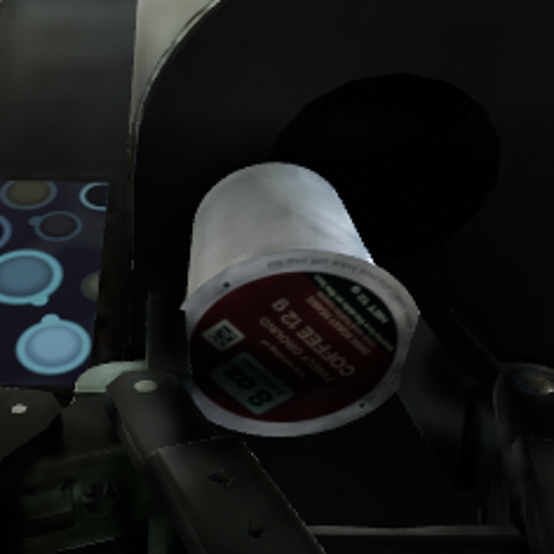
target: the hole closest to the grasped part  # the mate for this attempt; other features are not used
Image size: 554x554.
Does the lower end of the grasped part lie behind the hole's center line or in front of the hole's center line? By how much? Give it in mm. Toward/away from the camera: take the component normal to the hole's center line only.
2.0 mm behind
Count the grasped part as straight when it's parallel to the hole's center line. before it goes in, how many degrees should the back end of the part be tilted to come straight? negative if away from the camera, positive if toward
-3°
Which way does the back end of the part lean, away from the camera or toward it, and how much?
Toward the camera, 3 degrees.
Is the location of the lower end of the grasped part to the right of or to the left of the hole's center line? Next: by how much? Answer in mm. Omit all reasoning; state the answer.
28.7 mm left
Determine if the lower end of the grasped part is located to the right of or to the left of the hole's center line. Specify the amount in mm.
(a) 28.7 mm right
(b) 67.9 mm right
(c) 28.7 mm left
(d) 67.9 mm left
c
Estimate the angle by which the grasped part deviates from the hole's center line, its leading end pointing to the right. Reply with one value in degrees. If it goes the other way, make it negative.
-1
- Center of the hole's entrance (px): [379, 175]
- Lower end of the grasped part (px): [266, 221]
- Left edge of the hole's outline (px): [265, 203]
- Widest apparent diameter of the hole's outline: 241 px
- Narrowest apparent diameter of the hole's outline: 182 px
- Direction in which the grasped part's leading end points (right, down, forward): [0.02, -0.55, 0.84]
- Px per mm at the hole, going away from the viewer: 3.3
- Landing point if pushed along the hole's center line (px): [264, 210]
